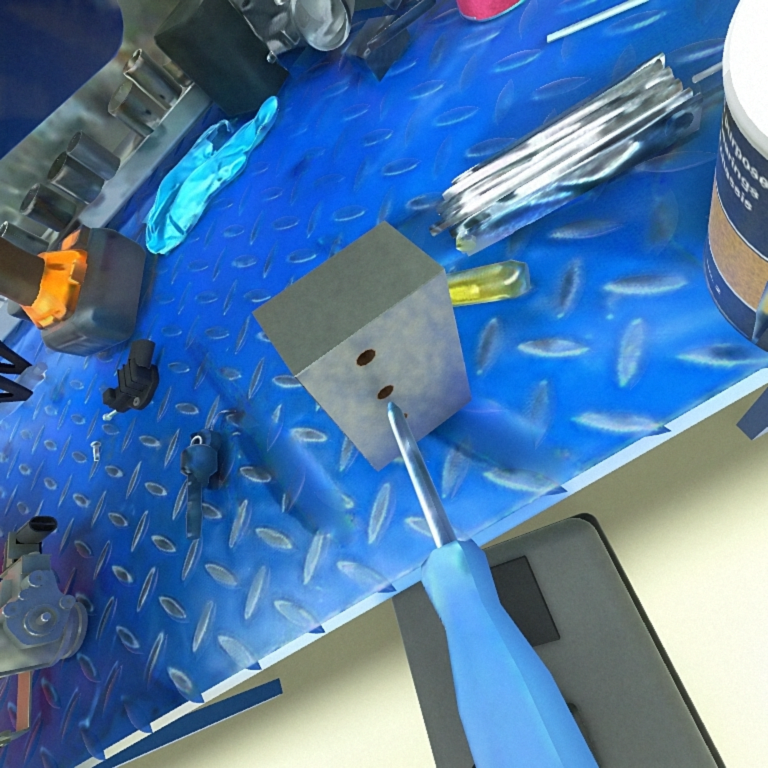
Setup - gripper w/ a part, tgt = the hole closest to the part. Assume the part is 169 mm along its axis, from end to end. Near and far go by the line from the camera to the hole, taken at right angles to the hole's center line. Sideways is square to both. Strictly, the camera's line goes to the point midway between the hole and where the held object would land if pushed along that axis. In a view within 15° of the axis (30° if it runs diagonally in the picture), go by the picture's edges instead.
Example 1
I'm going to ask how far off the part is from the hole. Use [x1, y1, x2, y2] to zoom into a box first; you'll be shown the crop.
[340, 360, 440, 460]
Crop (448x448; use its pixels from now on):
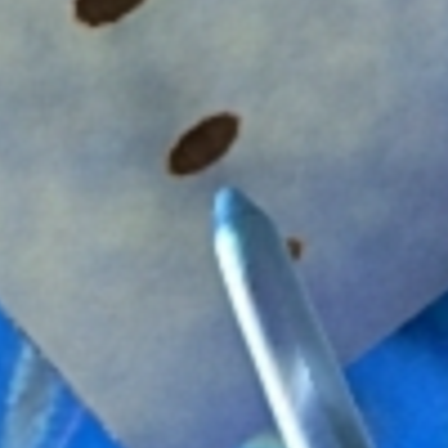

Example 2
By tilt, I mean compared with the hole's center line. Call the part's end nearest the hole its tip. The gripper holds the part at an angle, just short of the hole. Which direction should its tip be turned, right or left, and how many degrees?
Left, 10 degrees

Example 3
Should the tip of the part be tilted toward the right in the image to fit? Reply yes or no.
no

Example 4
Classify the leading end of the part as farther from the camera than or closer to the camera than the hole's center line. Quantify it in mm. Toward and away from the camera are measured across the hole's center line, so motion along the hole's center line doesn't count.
farther, 7 mm

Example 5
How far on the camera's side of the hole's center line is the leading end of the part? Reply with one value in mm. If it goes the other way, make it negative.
-7

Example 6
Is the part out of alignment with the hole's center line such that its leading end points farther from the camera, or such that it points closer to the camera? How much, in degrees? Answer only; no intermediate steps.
farther, 23 degrees

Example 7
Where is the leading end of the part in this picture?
(227, 196)

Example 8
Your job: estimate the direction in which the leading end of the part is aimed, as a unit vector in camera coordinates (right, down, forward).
[-0.22, -0.52, 0.82]

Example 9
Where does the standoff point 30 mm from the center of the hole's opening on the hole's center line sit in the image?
(413, 400)

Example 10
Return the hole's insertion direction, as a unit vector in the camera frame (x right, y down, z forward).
[-0.53, -0.64, 0.55]

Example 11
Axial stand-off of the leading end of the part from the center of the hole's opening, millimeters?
1 mm

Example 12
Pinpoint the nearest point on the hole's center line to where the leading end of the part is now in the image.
(210, 154)

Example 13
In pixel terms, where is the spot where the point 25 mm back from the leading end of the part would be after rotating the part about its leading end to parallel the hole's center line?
(396, 402)

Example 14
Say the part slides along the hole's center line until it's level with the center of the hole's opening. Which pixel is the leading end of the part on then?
(220, 187)
